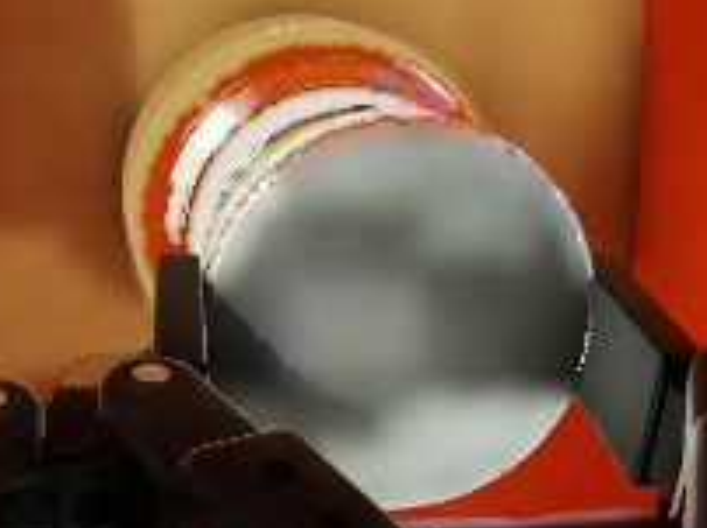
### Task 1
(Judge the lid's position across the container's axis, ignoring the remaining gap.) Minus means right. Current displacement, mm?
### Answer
2.1 mm
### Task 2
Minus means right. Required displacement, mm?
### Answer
-2.1 mm
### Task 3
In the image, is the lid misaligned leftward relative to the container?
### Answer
Yes
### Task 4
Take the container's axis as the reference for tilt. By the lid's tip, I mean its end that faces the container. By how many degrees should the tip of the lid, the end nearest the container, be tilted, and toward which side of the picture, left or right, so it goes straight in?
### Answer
8° to the left
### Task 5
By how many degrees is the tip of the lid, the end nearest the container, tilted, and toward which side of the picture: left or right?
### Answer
8° to the right
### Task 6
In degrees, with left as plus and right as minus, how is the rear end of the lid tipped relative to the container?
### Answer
+8°
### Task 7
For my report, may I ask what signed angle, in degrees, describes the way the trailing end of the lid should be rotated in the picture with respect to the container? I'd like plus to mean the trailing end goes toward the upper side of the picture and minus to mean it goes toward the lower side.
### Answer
-8°
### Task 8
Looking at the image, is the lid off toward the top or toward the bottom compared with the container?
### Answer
It's off toward the top of the image.
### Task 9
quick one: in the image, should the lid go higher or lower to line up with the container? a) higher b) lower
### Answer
b
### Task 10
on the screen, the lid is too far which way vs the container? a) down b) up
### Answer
b
